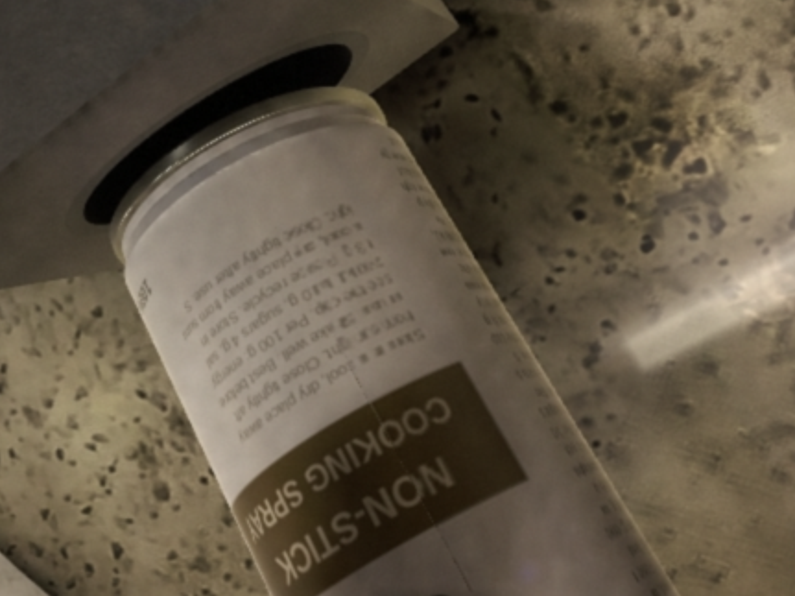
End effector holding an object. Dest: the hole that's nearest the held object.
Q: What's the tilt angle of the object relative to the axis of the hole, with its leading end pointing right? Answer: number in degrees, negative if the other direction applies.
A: 4
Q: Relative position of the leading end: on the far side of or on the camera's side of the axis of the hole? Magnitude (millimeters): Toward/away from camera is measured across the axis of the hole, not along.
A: 3.9 mm to the far side
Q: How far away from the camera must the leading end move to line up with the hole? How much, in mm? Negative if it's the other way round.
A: -3.9
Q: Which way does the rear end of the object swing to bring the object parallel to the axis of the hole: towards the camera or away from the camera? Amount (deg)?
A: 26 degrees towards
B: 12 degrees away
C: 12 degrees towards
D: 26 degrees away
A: B
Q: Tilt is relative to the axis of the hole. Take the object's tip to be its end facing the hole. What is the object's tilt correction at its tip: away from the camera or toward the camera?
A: The tip needs 12° toward the camera.
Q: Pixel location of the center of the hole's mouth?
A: (220, 138)
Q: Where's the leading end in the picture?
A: (247, 179)
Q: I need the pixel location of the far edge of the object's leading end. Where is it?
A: (274, 225)
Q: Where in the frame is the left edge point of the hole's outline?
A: (88, 222)
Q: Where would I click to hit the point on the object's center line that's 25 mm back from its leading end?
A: (313, 303)
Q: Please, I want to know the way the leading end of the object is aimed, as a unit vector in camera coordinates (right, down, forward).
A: [-0.44, -0.80, 0.41]
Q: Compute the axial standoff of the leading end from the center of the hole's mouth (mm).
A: 7.7
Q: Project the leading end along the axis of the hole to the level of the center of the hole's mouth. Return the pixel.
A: (224, 142)
